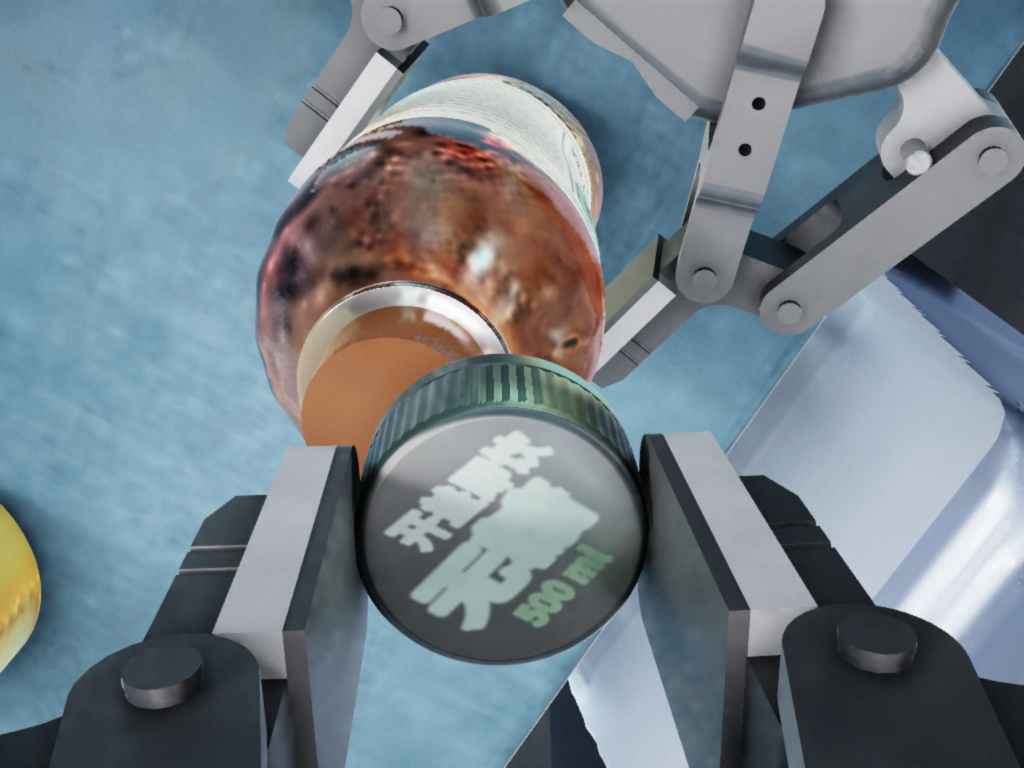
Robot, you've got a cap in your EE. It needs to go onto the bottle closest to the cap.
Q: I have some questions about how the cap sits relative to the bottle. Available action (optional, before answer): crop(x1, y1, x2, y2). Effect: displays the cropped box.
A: crop(180, 168, 780, 768)
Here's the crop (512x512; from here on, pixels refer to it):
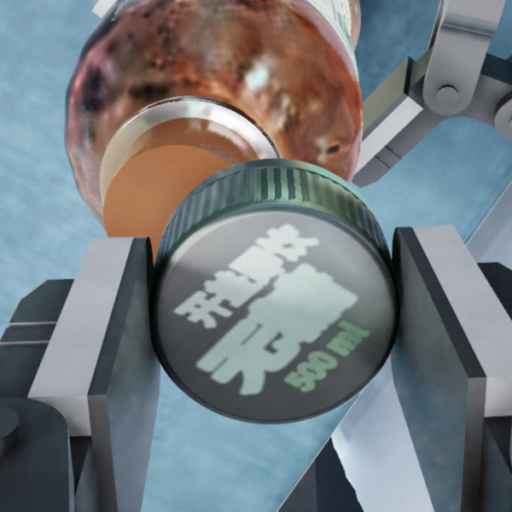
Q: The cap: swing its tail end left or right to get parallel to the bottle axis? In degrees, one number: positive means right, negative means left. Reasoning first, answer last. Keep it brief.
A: Leading end at (272, 265)
10 mm back along its center line: (276, 300)
If it were straight, that would be at (270, 301)
The difference has a component of 4.8 px right
At about 8.03 px/mm, that's 4.8 / 8.03 = 0.6 mm
Its tail end leans asin(0.6 / 10) = 3° that way, so its leading end points left
Answer: -3
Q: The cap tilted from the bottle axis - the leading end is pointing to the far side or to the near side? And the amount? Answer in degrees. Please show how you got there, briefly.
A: If it were straight, the cap would be seen about 26° from end-on
It's seen about 25° from end-on
Its tail end leans 26 - 25 = 1° to the near side, so its leading end points to the far side
Answer: far side, 1°
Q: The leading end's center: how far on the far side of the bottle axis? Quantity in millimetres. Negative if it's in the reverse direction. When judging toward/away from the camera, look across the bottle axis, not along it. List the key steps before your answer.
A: Leading end at (272, 265), bottle at (181, 218)
Gap along the axis ≈ 24.1 mm
Pushed straight on, it lands at (276, 199)
Its miss has a component of 36.0 px to the near side
Scale that way ≈ 5.77 px/mm
Offset = 36.0 / 5.77 = 6.2 mm
Answer: -6.2
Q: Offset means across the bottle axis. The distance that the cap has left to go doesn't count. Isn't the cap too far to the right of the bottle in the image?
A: Yes
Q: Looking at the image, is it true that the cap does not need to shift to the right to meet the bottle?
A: Yes
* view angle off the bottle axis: 24°
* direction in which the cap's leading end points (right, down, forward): [-0.05, -0.34, 0.94]
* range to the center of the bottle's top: 14.8 cm
